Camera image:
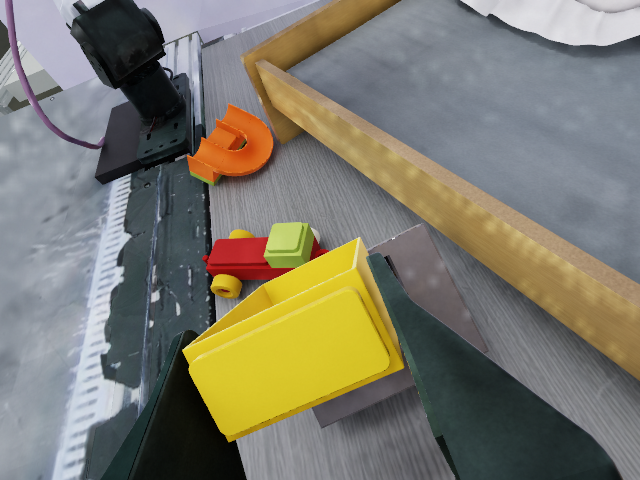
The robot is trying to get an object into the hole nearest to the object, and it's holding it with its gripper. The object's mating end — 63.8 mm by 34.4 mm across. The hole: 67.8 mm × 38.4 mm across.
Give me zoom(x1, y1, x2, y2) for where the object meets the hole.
zoom(150, 80, 490, 420)
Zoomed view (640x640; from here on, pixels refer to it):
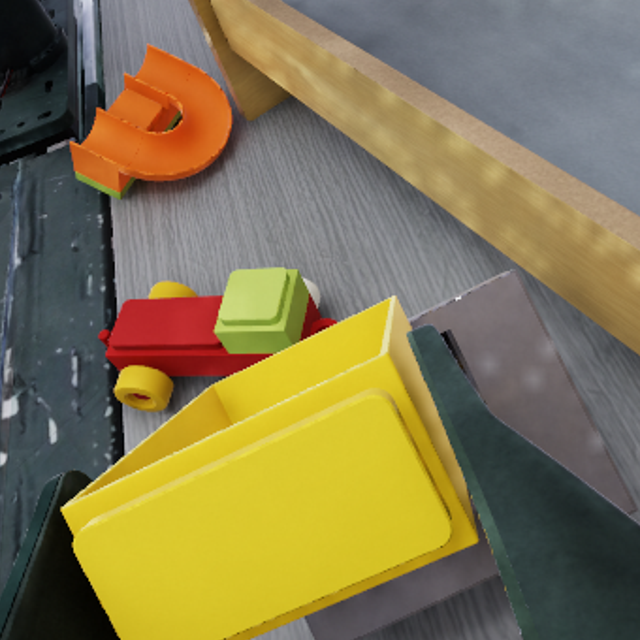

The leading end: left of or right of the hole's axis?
left

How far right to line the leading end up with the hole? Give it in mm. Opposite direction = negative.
17

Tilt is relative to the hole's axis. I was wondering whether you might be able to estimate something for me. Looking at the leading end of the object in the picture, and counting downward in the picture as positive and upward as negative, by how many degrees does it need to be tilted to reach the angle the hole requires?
+6°

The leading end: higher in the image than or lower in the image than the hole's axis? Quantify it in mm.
higher, 13 mm

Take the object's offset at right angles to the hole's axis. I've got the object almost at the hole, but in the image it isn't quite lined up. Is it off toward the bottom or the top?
top

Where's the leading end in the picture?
(325, 392)

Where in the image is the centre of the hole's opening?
(380, 430)

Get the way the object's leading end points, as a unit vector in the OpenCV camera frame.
[0.12, -0.10, 0.99]

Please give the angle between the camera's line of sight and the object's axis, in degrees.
14°

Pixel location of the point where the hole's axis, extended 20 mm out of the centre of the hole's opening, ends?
(381, 442)

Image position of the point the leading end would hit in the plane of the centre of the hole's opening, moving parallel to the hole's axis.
(328, 388)
